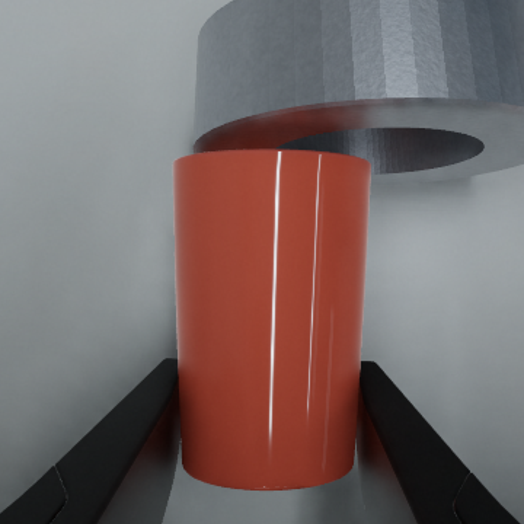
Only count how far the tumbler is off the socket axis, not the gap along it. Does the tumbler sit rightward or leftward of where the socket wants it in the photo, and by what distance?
Leftward, 22.0 mm
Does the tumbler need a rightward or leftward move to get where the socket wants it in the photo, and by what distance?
Rightward, 22.0 mm
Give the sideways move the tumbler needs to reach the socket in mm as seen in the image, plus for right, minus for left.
+22.0 mm
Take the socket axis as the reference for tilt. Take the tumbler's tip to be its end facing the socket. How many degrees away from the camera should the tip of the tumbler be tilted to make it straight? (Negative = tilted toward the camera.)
4°
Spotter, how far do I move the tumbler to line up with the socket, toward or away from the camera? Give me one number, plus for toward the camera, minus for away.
-5.8 mm
